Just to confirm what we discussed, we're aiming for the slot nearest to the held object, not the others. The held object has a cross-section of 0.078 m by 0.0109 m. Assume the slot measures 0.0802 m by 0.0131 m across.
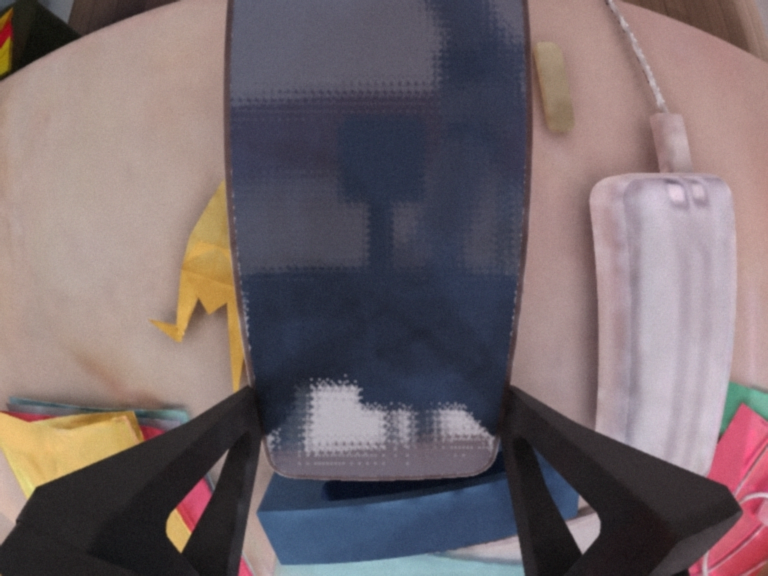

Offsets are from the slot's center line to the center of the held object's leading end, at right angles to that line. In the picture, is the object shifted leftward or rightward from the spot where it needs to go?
It's shifted leftward.
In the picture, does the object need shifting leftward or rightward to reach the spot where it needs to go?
It needs shifting rightward.
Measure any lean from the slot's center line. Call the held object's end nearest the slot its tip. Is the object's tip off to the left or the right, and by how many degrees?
The left, 9°
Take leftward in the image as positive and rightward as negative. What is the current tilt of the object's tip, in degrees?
9°
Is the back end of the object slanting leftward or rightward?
It slants rightward.
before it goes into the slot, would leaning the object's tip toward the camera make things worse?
no
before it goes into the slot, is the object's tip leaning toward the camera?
no
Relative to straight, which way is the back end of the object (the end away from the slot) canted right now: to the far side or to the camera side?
Camera side
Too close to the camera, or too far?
Too close.
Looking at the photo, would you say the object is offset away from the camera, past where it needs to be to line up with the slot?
No
